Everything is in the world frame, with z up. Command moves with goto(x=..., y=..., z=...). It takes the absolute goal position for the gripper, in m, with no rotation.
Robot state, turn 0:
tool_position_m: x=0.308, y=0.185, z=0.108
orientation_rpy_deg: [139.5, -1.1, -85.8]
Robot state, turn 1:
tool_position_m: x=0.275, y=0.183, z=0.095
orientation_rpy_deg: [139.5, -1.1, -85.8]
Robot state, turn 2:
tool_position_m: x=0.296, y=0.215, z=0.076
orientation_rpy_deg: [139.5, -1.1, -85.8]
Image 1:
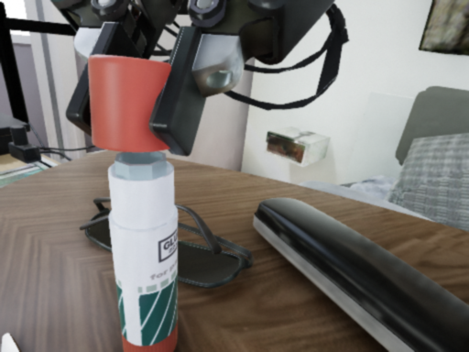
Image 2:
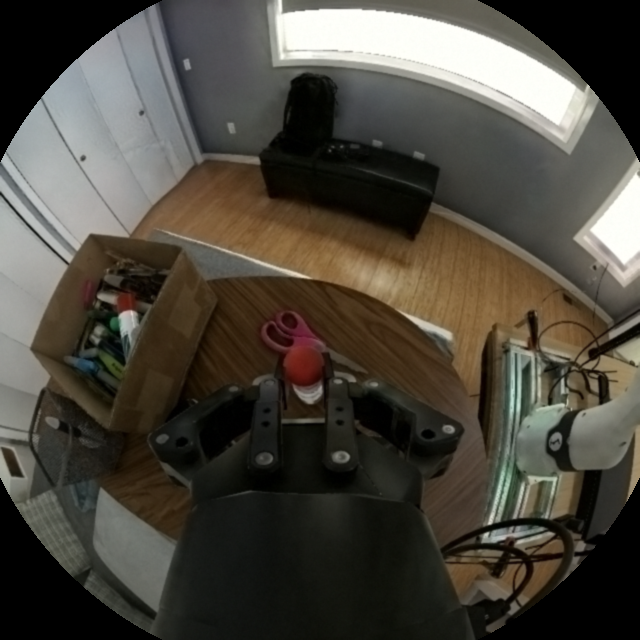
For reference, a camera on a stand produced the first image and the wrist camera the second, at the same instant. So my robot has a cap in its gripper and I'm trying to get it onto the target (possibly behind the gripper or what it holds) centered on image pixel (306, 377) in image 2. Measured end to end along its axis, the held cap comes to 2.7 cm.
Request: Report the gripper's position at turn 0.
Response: x=0.308, y=0.185, z=0.108

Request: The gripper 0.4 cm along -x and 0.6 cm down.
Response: goto(x=0.292, y=0.215, z=0.070)
